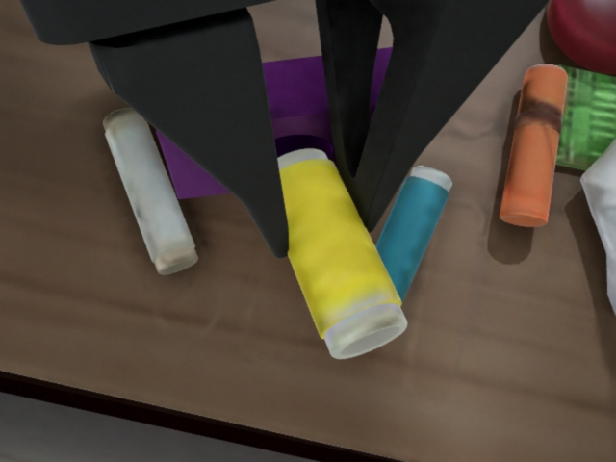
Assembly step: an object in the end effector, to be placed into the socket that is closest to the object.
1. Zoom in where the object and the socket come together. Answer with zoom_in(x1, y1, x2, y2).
zoom_in(80, 50, 440, 410)
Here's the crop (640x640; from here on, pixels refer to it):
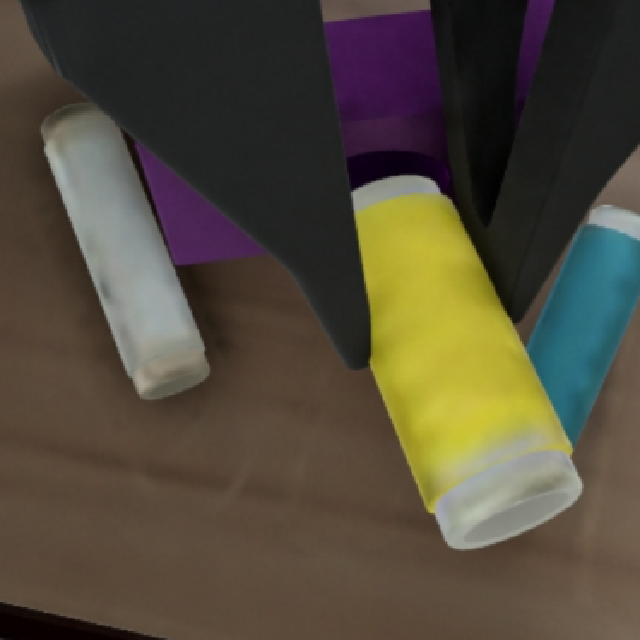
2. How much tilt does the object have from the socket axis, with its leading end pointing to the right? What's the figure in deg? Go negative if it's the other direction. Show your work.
Leading end at (378, 202)
50 mm back along its center line: (504, 478)
If it were straight, that would be at (416, 469)
The difference has a component of 87.9 px to the right
At about 8.16 px/mm, that's 87.9 / 8.16 = 10.8 mm
Its tail end leans asin(10.8 / 50) = 12° that way, so its leading end points to the left
So: -12
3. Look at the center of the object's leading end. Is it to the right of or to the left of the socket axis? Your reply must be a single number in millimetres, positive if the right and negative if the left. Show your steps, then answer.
Leading end at (378, 202), socket at (381, 184)
Gap along the axis ≈ 4.3 mm
Pushed straight in, it lands at (376, 185)
Its miss has a component of 4.8 px to the left
Scale that way ≈ 6.37 px/mm
Offset = 4.8 / 6.37 = 0.8 mm
So: -0.8
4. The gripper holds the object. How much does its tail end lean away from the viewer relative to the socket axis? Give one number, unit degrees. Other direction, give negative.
8
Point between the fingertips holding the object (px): (423, 319)
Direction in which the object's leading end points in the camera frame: [-0.33, -0.76, 0.56]
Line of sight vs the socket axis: 39°
